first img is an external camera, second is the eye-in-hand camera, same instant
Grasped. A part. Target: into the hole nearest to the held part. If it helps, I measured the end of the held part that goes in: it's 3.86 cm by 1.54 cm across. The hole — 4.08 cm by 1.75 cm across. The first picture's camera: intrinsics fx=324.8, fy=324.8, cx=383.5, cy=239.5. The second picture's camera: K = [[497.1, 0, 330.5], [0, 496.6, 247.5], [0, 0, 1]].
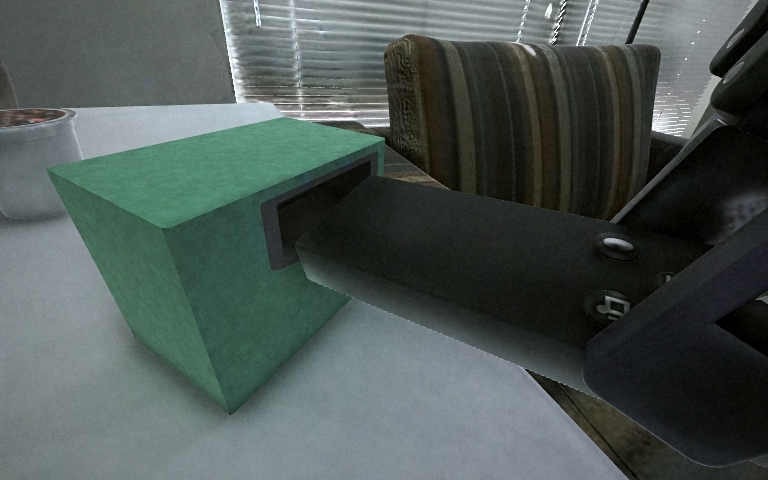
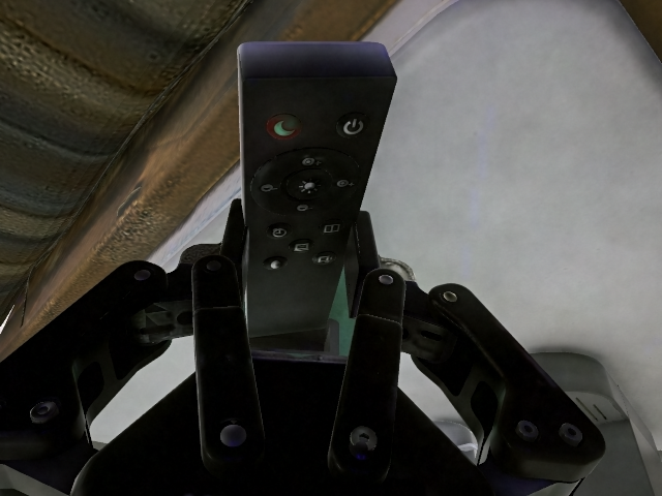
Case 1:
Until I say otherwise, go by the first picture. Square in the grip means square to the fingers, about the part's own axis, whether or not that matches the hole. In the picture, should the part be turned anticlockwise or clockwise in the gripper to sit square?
clockwise
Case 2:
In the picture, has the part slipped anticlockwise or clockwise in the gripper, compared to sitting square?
anticlockwise
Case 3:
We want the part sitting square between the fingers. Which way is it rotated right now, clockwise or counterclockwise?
Right now it's rotated counterclockwise, by 12°.
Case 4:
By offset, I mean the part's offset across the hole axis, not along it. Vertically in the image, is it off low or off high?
Low
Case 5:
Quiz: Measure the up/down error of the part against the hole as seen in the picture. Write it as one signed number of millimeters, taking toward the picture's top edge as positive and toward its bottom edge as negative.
-4.3 mm
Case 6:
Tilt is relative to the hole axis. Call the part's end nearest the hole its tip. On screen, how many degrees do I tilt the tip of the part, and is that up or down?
3°, up
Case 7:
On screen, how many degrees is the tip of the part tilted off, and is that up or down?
3°, down
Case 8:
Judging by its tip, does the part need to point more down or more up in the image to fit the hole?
up
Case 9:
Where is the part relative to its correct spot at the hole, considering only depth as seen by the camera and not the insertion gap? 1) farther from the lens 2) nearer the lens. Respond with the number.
1
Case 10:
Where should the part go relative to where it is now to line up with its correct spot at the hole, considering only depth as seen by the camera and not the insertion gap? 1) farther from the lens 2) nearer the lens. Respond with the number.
2
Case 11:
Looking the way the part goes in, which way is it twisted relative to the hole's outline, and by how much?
Counterclockwise, 11°
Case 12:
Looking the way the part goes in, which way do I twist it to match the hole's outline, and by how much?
Clockwise, 11°
